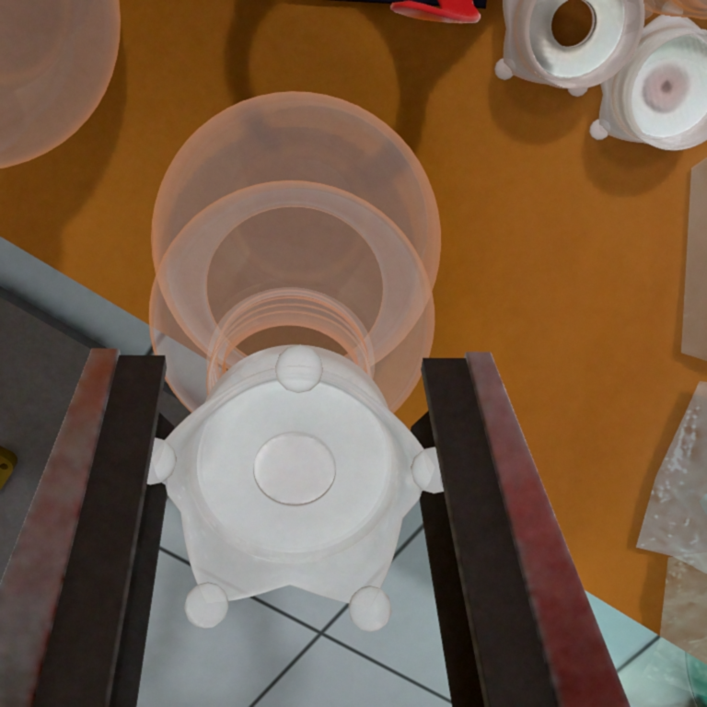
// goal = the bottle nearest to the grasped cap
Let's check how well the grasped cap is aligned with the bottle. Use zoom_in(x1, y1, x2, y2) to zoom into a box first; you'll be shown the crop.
zoom_in(40, 190, 460, 610)
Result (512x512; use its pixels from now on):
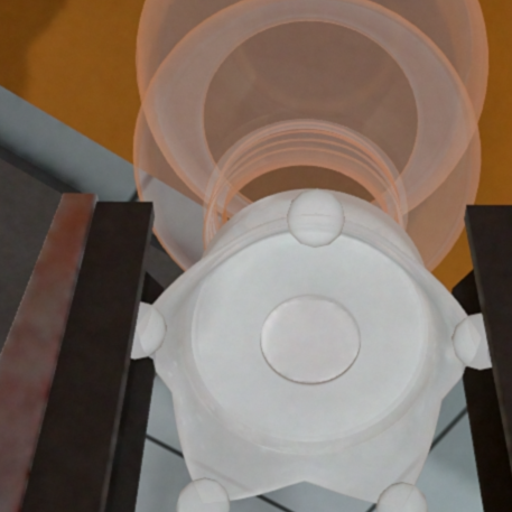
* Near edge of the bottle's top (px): [307, 153]
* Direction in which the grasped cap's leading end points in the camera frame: [-0.05, -0.30, 0.95]
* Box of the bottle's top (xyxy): [203, 156, 400, 325]

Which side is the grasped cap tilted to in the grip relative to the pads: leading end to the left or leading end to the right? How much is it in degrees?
1.8 deg right
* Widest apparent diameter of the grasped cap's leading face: 236 px
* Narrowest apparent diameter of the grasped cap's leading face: 216 px
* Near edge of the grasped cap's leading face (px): [318, 188]
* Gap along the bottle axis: 22.6 mm
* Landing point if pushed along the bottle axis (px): [314, 235]
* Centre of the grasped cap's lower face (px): [312, 301]

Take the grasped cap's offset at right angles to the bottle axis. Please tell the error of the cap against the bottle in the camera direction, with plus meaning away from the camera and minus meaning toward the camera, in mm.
-2.0 mm

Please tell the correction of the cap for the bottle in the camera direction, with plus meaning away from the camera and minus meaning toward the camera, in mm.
+2.0 mm

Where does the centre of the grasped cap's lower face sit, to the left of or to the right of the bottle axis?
Right
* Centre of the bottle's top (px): [303, 244]
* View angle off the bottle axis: 28.9 deg
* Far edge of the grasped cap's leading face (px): [306, 405]

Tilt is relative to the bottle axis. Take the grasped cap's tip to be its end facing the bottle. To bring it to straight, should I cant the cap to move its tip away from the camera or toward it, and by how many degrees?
Tip toward the camera, 8.9°
